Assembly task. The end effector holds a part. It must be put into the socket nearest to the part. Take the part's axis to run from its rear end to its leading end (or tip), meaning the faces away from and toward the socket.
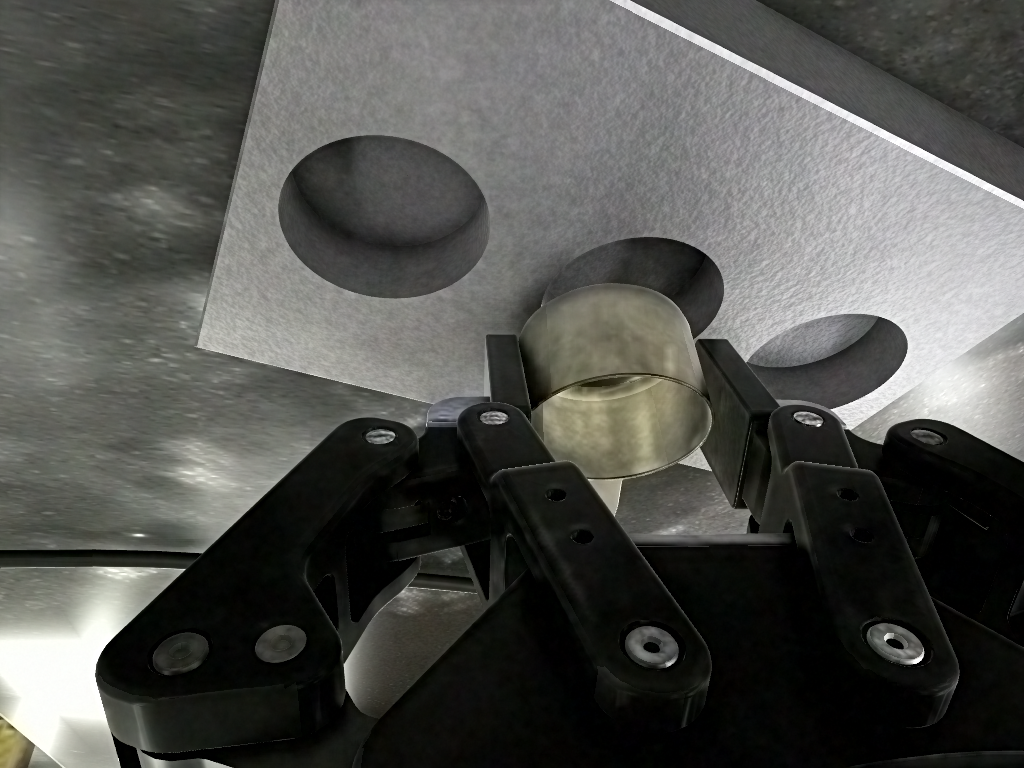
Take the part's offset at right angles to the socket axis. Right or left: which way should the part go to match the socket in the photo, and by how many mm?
Right, 8.1 mm
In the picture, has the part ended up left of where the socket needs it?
Yes
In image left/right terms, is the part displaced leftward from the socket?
Yes
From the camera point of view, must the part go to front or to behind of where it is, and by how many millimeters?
To front, 3.8 mm
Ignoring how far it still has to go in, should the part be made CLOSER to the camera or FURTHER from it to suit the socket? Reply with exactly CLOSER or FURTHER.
CLOSER
